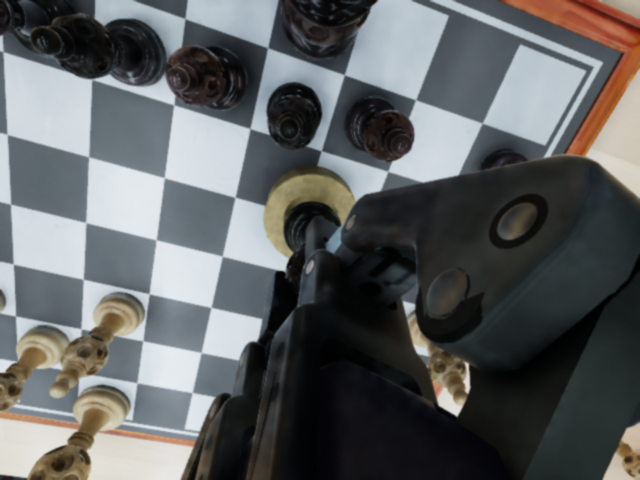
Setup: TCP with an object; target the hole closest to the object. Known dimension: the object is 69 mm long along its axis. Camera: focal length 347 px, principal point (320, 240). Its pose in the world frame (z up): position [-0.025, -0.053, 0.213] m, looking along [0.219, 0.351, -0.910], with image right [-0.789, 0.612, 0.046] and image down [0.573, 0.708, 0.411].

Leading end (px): (312, 227)
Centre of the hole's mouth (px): (311, 221)
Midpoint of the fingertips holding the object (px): (312, 259)
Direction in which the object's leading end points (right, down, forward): [-0.03, -0.42, 0.91]
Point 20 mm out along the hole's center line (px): (312, 236)

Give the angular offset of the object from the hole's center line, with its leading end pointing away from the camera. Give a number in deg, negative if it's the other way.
-1

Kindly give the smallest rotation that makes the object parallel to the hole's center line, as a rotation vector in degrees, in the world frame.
[0, -1, 0]

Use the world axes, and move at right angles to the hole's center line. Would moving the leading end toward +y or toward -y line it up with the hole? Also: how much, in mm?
+y, 2 mm

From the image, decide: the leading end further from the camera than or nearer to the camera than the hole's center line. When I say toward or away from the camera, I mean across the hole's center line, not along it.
Nearer

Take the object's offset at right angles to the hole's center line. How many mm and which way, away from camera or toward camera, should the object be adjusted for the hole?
3 mm away from the camera.

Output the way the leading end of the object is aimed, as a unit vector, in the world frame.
[-0.02, 0.00, -1.00]

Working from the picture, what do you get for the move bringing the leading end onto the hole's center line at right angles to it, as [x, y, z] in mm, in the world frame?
[1.7, 1.9, 0.0]

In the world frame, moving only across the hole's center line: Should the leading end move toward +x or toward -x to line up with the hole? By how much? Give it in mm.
+x, 2 mm
